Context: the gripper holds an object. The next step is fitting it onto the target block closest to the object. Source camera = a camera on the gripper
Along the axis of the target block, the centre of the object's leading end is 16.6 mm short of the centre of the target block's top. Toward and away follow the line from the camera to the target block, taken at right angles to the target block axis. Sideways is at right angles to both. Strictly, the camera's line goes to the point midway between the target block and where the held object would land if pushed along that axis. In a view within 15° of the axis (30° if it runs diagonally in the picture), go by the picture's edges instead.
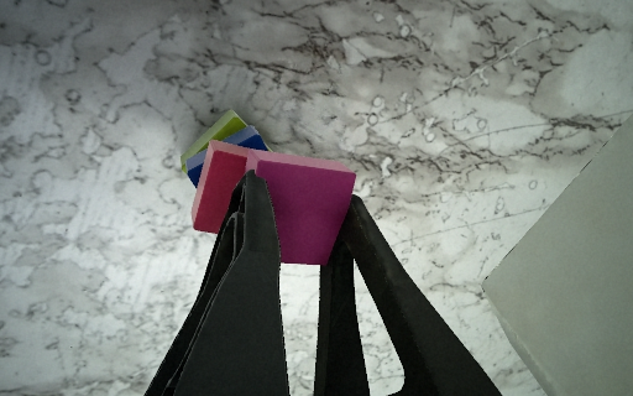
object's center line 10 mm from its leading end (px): (295, 211)
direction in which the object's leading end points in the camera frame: [-0.32, -0.32, 0.89]
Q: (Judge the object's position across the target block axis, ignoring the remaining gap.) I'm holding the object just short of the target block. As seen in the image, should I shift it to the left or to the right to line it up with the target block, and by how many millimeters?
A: To the left, 11 mm
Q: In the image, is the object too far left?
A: No
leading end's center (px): (286, 200)
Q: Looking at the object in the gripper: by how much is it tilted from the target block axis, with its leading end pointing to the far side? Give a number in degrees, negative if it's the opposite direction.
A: 2
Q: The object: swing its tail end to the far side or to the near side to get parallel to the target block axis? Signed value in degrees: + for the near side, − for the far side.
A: -2
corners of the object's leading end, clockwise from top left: (248, 148), (339, 161), (320, 247), (232, 241)
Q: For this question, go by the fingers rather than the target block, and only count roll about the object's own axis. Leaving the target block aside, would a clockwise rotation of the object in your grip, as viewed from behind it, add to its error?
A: No
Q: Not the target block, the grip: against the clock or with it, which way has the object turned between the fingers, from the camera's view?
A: against
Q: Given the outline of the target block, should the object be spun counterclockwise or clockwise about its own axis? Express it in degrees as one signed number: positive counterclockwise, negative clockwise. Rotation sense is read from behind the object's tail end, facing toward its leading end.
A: -6
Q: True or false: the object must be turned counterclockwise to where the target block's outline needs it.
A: False
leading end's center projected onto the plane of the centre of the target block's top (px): (275, 183)
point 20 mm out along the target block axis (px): (257, 224)
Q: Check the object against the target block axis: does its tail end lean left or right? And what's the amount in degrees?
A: right, 2 degrees
